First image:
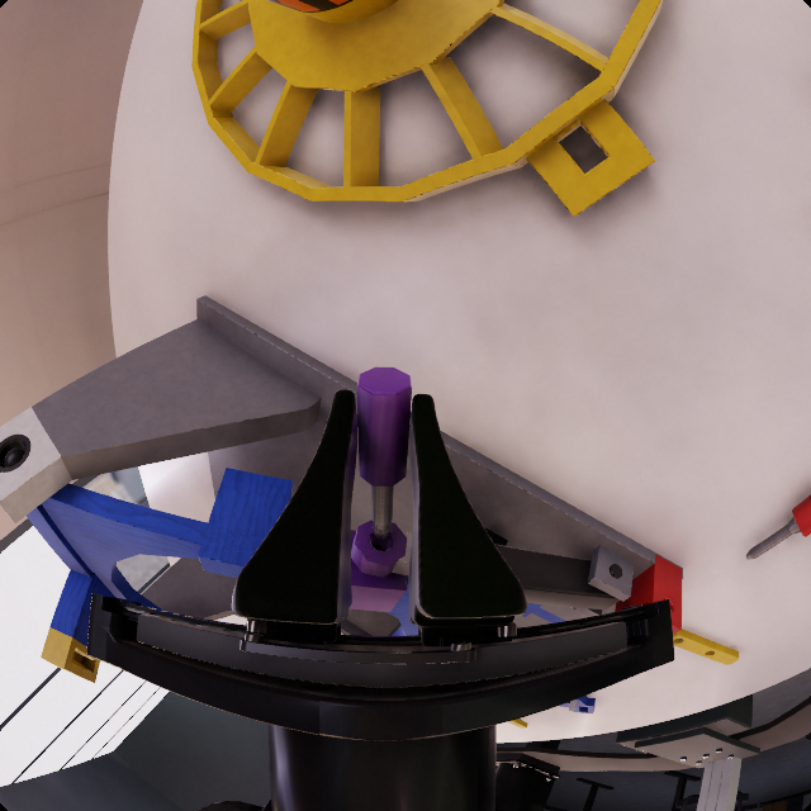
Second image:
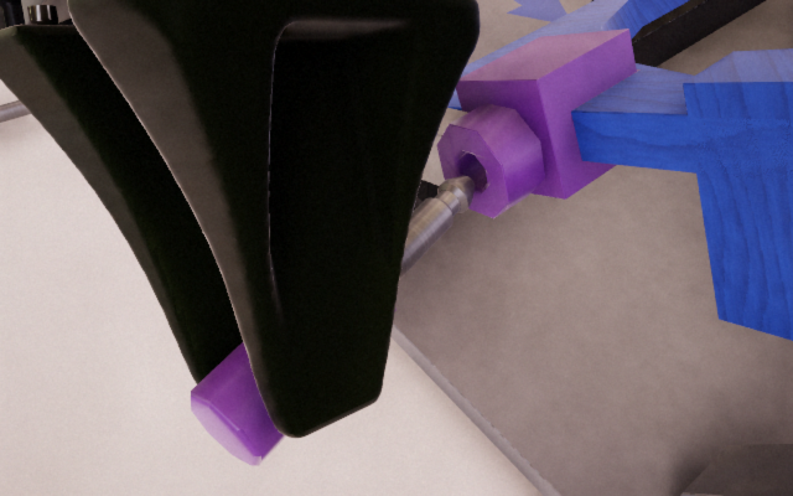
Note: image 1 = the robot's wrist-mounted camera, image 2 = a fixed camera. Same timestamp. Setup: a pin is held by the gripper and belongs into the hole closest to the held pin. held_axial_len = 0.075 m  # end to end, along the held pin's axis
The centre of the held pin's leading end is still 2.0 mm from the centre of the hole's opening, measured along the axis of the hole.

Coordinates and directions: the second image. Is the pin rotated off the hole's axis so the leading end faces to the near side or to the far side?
far side

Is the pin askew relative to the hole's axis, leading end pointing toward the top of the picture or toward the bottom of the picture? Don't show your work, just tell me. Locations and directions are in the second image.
up

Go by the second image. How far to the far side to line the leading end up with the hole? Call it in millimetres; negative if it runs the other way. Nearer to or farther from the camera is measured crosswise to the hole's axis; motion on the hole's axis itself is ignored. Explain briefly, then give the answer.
The second image: leading end at (467, 182), hole at (471, 171)
The first image: leading end at (382, 535), hole at (381, 541)
Let g be the gap along the axis, d the offset away from the second image's camera, and s the offset downward in the second image
s ≈ 1.7 mm
In the second image it looks 2.0 mm out along the axis: 0.84 g + 0.54 d = 2.0
In the first image it looks -0.8 mm across the axis (right is positive): 0.71 d - 0.71 s = -0.8
Solving: g = 2.0 mm, d = 0.6 mm
So: -0.6
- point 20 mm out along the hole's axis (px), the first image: (392, 515)
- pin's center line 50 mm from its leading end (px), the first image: (383, 444)
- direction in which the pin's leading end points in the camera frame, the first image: [-0.05, 0.83, 0.56]
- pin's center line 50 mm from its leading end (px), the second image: (321, 331)
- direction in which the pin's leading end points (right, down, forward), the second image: [0.60, -0.60, 0.53]
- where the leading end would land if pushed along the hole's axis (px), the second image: (474, 178)
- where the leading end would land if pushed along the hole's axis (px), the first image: (381, 537)
